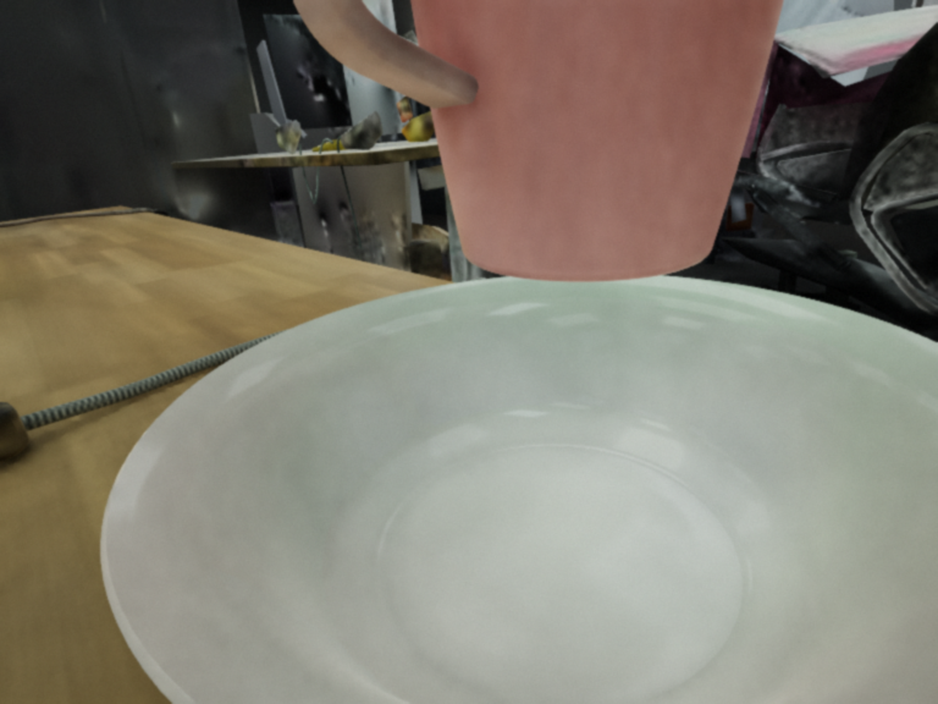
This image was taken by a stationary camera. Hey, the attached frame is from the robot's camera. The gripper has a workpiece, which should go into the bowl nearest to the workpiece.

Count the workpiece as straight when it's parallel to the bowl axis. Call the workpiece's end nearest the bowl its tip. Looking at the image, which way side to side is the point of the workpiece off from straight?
Left
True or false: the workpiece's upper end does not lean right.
false
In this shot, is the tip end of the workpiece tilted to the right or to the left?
It's tilted to the left.
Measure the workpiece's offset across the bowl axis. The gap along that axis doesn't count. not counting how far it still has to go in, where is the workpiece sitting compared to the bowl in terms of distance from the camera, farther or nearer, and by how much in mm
farther, 12.4 mm
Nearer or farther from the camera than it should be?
farther
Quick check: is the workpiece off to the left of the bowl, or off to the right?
It's off to the right.
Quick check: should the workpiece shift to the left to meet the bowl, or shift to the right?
It should shift to the left.
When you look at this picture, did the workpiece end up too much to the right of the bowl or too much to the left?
right
